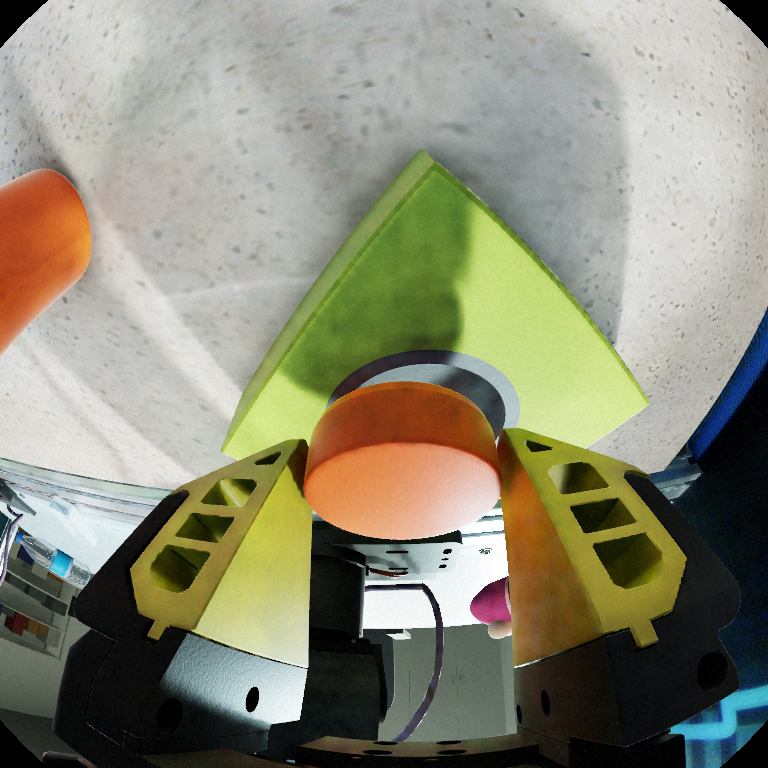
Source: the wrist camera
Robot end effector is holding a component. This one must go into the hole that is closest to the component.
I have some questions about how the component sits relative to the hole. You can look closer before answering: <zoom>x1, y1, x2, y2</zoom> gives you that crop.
<zoom>170, 220, 580, 630</zoom>
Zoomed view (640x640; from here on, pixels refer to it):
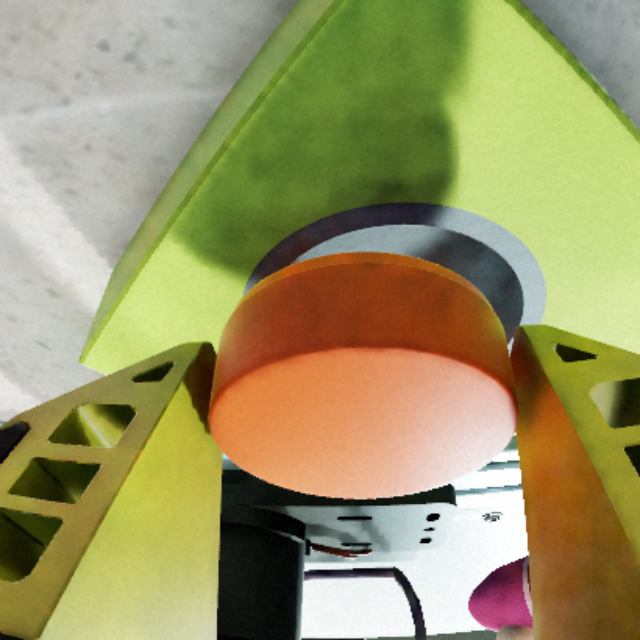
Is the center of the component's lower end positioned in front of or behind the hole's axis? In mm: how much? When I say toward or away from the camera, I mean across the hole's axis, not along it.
4.4 mm in front
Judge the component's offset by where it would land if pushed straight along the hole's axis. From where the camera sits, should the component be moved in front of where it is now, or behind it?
behind
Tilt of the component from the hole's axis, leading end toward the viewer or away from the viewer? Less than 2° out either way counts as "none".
none
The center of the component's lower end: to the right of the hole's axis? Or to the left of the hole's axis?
Left
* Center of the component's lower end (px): (362, 353)
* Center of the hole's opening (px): (395, 325)
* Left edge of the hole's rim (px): (266, 332)
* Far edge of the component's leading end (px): (369, 422)
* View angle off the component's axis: 52°
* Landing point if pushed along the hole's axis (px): (361, 312)
